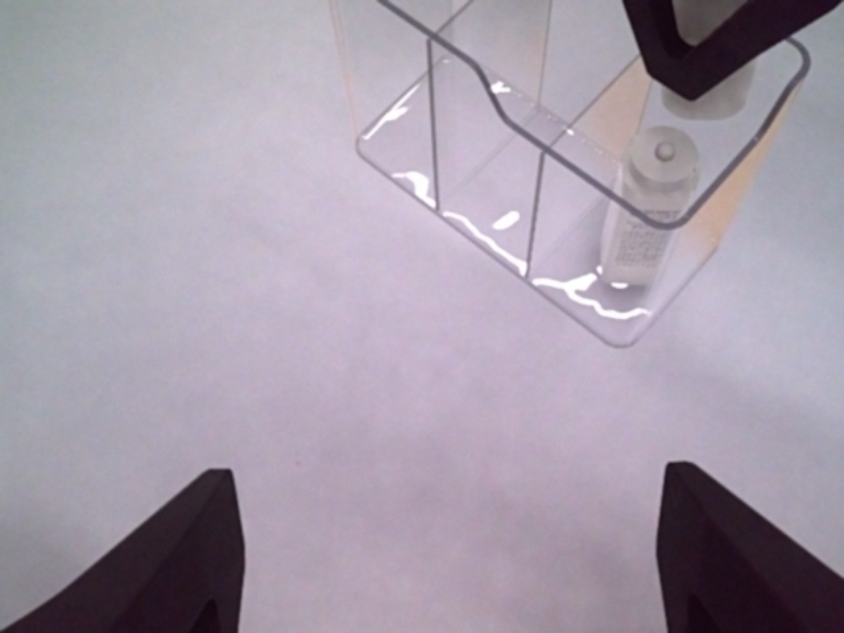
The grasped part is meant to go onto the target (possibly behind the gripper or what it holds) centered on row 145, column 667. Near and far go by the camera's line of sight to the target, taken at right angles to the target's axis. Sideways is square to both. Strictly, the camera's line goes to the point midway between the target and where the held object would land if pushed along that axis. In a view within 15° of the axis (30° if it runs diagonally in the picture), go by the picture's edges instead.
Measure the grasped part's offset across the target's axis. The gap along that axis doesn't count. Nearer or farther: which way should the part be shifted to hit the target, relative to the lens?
Nearer
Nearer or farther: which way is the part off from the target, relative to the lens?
Farther
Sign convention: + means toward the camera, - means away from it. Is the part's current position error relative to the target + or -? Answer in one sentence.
The error is -.
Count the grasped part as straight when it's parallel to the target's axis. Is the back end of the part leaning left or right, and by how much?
Left, 6°
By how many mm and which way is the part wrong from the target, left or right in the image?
4.0 mm right
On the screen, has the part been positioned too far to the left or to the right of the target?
It has been positioned too far to the right.
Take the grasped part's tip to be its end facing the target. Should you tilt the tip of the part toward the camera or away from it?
away
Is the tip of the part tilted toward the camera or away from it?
toward
